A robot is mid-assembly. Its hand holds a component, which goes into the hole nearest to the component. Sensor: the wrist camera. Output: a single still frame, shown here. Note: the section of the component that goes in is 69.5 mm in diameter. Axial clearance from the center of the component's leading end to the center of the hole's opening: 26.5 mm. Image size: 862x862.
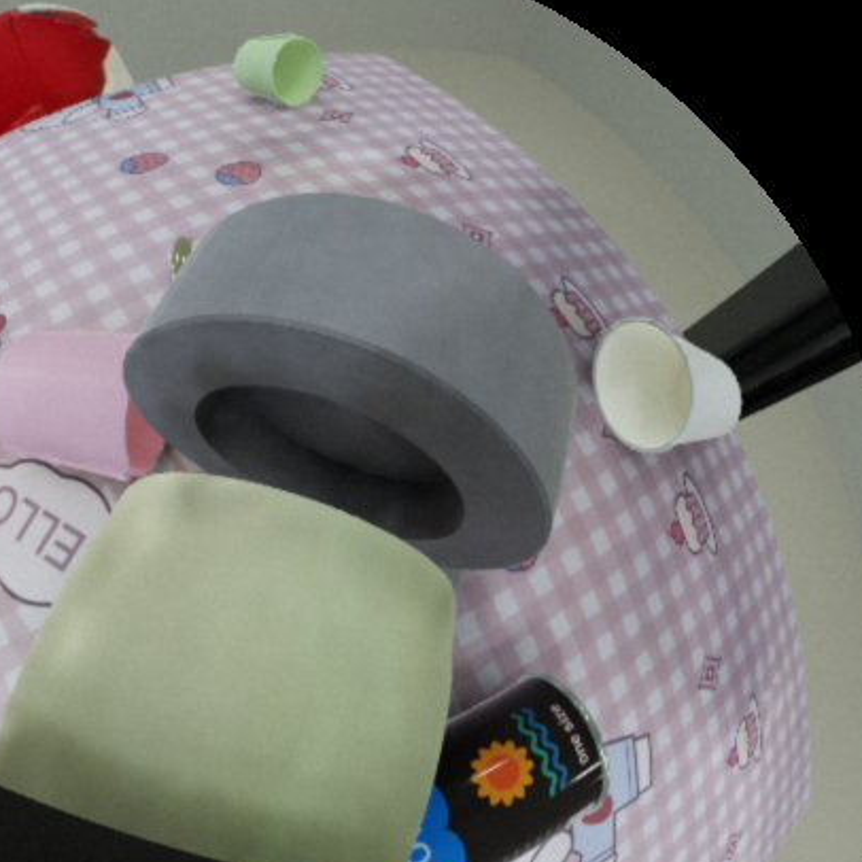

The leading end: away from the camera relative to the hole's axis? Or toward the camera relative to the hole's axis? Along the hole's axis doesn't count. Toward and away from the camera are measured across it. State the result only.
Toward

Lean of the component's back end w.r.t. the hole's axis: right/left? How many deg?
5 deg right

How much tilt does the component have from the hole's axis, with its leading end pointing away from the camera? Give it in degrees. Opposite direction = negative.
0

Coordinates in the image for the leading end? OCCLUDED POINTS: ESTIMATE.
(292,543)

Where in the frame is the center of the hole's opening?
(325,473)

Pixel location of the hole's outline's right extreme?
(452,534)

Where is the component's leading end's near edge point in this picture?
(312,493)

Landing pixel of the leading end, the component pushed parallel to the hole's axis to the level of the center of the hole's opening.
(343,422)
